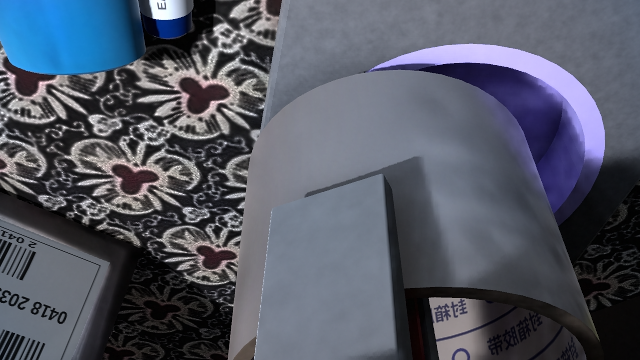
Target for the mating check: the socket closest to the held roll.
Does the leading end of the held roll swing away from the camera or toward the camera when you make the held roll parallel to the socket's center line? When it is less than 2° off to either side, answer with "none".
Away

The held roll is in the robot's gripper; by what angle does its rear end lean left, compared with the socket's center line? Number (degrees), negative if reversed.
0

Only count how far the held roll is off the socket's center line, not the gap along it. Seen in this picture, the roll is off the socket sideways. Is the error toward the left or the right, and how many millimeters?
Toward the left, 17 mm

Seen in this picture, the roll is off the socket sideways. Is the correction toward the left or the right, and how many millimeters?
Toward the right, 17 mm

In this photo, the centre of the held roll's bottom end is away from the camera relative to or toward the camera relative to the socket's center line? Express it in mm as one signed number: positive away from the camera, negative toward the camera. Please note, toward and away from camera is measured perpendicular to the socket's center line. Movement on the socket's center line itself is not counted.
-10

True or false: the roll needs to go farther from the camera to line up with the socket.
True

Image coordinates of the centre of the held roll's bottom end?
(387, 180)

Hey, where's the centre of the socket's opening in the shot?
(447, 176)

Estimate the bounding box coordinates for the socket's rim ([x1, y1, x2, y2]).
[315, 63, 584, 259]

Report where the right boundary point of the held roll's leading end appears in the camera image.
(530, 158)

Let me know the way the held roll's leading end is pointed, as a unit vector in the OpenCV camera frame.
[-0.01, -0.74, 0.68]

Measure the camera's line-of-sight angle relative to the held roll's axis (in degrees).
48°

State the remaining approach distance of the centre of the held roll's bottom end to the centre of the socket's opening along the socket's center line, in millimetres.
8 mm

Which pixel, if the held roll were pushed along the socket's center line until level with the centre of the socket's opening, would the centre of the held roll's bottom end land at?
(385, 161)

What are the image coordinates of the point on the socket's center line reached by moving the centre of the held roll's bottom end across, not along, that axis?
(451, 195)

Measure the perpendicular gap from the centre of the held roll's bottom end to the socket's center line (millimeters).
20 mm
